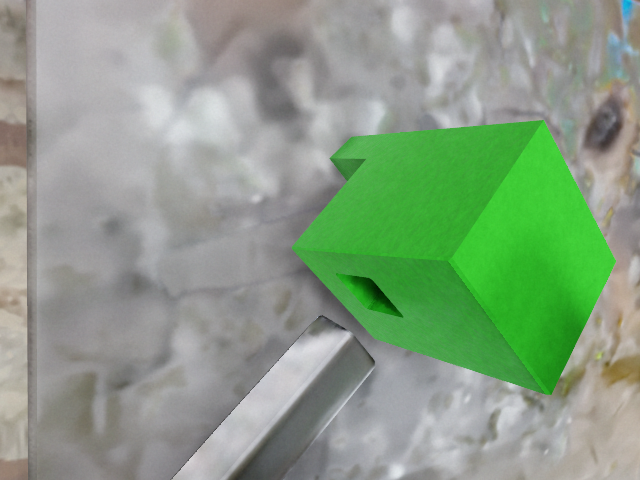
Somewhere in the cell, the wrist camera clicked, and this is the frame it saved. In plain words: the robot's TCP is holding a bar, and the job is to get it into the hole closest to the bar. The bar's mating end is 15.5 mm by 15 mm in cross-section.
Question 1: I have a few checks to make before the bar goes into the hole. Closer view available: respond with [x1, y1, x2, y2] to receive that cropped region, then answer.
[180, 130, 530, 480]
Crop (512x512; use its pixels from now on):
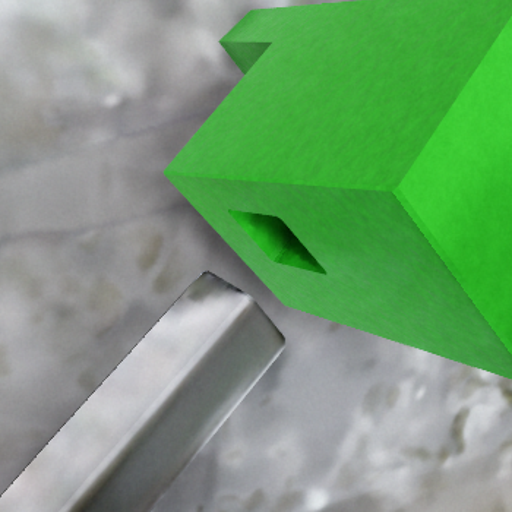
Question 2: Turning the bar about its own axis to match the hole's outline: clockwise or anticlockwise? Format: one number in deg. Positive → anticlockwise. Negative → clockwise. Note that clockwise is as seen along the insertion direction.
8
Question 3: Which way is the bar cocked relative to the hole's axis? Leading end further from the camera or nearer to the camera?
Nearer
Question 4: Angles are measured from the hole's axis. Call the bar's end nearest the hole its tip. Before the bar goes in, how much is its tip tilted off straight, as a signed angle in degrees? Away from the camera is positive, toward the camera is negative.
-4°
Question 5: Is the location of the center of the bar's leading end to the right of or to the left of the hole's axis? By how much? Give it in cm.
Right, 0.25 cm
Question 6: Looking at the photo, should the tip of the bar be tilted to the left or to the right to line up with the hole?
To the left.
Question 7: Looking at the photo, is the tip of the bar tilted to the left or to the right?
To the right.
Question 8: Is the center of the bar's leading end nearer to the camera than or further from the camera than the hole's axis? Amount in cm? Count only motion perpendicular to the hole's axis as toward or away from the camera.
Nearer, 0.14 cm
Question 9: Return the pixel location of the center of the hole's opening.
(275, 241)
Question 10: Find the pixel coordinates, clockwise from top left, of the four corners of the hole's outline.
(225, 208), (279, 216), (329, 275), (272, 261)
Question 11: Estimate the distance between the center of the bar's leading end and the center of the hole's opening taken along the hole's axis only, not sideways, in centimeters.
1.37 cm
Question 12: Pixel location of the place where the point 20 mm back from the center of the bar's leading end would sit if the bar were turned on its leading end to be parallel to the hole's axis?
(180, 396)
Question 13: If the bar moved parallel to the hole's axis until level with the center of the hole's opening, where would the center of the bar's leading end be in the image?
(287, 247)
